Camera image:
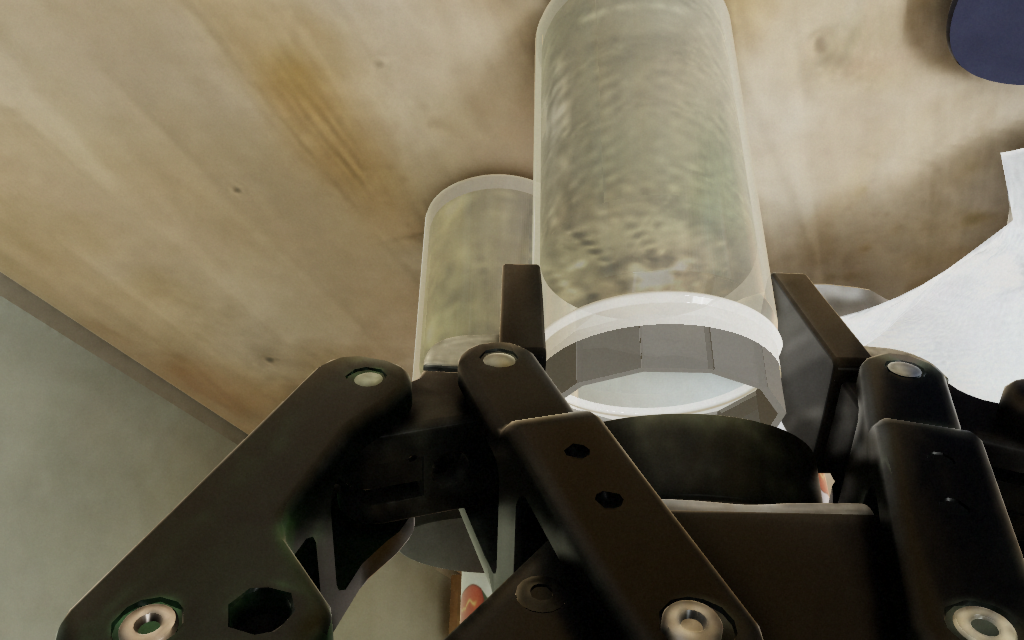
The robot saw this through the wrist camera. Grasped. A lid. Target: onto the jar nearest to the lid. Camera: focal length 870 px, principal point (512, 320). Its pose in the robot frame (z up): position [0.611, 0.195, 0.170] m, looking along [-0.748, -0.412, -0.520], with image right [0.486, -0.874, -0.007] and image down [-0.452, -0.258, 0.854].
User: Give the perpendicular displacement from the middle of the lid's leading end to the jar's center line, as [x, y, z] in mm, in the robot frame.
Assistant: [-1.6, -0.9, 0.0]
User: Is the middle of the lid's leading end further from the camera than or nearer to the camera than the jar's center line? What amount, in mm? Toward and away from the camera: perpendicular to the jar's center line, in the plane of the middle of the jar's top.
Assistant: Nearer, 1.8 mm
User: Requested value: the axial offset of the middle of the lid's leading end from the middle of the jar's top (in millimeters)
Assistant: 10.0 mm
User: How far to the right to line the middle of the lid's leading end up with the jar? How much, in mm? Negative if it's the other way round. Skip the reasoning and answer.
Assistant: -0.3
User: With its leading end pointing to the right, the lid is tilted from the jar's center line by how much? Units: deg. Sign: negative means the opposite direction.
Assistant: +0.5
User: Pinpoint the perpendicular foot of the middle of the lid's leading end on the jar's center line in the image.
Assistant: (662, 477)
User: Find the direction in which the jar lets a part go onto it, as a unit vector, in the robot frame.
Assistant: [0.00, 0.00, -1.00]
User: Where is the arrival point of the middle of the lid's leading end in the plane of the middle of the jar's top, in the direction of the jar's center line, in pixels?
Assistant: (659, 421)
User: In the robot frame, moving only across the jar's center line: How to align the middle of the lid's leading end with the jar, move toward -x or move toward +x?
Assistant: -x
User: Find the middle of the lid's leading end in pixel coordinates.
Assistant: (664, 474)
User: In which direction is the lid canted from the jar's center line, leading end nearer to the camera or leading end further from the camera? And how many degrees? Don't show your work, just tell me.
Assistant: Nearer, 0.4 degrees
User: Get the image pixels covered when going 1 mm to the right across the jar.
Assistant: 5.6
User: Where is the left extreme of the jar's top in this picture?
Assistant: (537, 433)
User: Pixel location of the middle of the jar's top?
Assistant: (658, 425)
